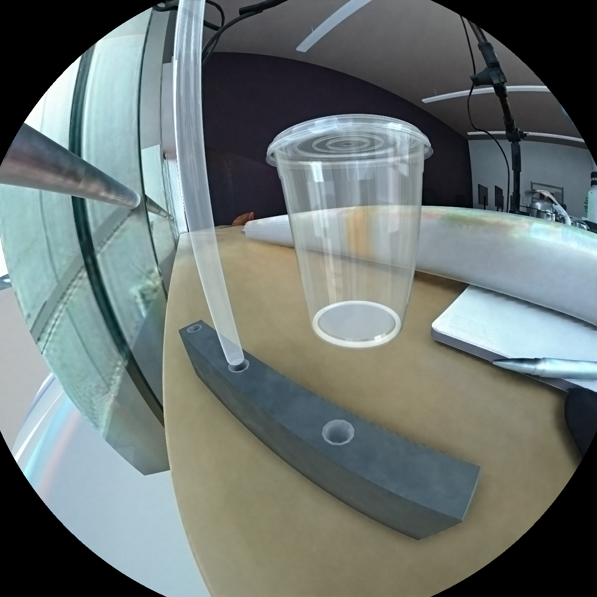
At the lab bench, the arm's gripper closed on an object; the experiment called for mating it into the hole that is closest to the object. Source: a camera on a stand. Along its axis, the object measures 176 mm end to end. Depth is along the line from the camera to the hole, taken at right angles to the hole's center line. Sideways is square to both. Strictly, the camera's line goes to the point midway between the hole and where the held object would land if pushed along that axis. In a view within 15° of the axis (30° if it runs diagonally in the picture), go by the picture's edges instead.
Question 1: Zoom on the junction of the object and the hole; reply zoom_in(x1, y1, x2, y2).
zoom_in(150, 250, 310, 410)
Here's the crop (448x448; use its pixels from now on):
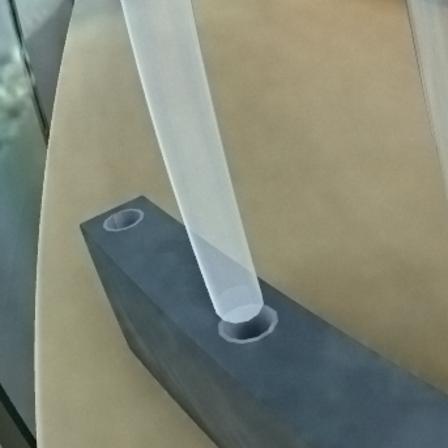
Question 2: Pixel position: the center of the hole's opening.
(247,322)
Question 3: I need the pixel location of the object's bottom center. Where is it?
(239,303)
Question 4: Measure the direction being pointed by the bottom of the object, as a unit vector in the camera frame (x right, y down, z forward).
[0.02, 0.82, 0.58]
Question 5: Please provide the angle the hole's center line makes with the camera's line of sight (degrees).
53.0°
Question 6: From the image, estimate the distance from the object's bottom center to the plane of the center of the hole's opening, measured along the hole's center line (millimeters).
5.8 mm
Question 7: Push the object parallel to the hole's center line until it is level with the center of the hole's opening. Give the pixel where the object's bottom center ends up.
(250,339)
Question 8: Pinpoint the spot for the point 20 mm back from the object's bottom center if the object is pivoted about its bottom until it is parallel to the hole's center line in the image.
(196,151)
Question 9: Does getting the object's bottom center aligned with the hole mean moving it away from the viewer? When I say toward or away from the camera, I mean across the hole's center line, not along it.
yes
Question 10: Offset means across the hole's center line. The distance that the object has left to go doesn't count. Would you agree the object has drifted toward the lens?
Yes
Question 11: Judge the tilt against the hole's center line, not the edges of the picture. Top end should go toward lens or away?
away
